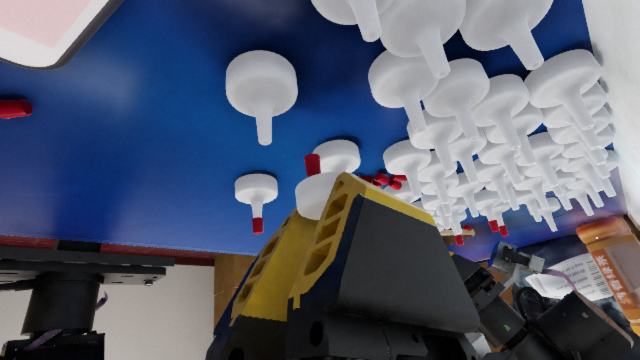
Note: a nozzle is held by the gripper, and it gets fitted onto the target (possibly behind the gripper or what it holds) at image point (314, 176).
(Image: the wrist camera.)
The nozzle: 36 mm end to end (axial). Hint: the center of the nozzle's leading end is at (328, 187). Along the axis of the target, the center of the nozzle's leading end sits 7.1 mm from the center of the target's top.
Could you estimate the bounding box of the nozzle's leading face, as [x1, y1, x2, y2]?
[295, 171, 360, 200]
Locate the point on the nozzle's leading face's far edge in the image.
(329, 199)
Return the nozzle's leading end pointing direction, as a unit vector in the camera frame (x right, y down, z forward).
[-0.12, -0.89, 0.44]
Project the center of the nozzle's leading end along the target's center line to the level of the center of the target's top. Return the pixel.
(326, 174)
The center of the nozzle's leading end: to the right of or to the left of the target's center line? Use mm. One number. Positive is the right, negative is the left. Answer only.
+6
